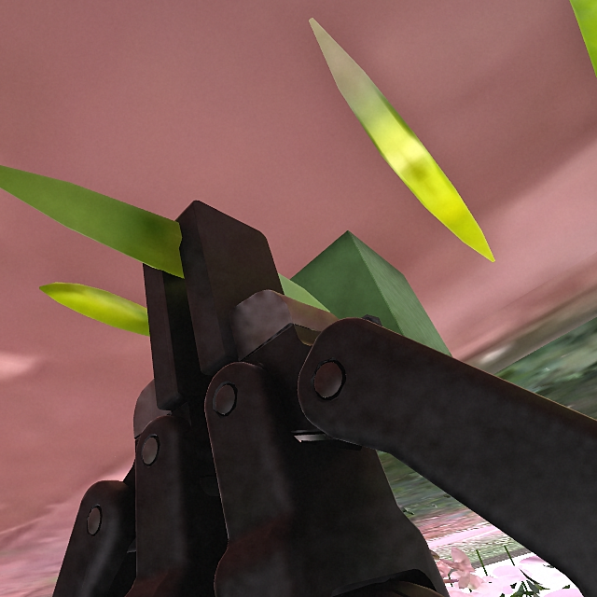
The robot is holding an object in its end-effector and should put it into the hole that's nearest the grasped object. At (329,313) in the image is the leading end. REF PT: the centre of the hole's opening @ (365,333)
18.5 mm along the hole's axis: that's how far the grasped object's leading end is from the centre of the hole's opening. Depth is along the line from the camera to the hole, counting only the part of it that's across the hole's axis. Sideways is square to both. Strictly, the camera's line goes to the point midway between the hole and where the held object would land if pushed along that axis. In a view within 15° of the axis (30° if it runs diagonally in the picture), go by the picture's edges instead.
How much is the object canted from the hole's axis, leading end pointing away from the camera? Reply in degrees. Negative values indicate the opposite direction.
5

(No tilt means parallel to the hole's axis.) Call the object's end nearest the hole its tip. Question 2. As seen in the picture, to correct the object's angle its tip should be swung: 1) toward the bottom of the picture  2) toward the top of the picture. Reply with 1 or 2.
1

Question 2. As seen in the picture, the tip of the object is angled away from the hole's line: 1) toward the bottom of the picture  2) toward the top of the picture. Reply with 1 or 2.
2

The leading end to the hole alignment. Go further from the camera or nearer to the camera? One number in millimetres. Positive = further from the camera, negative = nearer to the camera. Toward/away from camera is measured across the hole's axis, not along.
-1.7

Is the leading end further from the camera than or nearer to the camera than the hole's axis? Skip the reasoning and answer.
Further

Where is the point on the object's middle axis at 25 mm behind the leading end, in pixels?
(275,291)

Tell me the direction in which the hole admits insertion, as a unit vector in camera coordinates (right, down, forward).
[0.64, 0.35, 0.68]

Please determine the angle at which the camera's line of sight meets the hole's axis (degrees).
38

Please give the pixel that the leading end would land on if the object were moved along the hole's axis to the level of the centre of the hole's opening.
(362,331)
